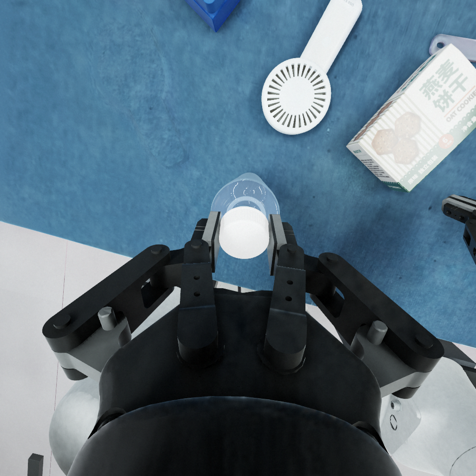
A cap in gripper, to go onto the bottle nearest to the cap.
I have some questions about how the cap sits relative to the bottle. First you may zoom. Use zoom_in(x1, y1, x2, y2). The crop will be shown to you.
zoom_in(200, 170, 300, 270)
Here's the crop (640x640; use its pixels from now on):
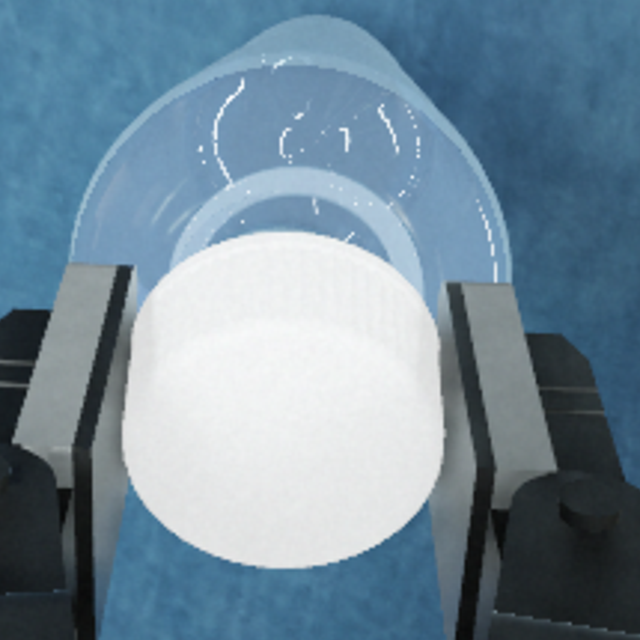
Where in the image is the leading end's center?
(284, 363)
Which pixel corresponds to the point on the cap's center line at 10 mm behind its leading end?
(283, 424)
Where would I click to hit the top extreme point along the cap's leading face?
(284, 230)
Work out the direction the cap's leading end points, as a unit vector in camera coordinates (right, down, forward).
[0.03, -0.63, 0.78]
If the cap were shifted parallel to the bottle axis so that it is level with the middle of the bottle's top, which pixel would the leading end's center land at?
(292, 302)
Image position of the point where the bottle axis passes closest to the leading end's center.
(286, 359)
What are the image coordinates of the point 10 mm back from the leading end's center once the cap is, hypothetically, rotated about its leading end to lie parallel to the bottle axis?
(281, 386)
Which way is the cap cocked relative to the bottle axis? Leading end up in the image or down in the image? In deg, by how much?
23.7° up
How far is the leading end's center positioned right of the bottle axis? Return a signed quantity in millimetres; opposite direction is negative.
-0.3
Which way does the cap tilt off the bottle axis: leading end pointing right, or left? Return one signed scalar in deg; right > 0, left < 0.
-1.1
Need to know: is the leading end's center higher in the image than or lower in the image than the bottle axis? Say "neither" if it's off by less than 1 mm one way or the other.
neither
